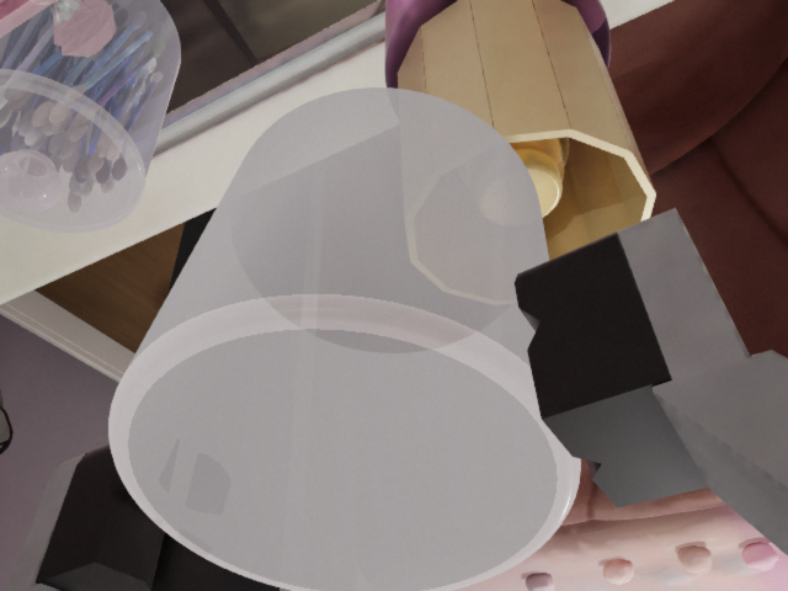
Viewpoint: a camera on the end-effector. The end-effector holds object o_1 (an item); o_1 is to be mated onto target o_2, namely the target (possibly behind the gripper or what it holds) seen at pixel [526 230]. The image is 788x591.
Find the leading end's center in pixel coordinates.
(384, 239)
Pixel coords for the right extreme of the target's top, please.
(654, 214)
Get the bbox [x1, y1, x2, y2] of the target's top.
[404, 129, 652, 304]
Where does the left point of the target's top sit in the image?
(403, 246)
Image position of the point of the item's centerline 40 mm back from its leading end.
(353, 441)
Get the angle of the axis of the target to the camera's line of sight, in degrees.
48°
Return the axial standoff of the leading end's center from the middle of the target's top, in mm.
8.2 mm
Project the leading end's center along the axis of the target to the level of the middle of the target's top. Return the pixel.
(383, 202)
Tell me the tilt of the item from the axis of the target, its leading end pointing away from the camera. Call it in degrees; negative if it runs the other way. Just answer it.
14
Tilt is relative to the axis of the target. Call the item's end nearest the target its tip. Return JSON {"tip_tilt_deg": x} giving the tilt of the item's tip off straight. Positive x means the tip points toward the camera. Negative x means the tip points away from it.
{"tip_tilt_deg": -14}
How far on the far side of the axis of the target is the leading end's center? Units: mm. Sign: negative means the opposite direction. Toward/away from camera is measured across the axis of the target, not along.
-11.0
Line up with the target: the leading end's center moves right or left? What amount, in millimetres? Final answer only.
Right, 23.4 mm
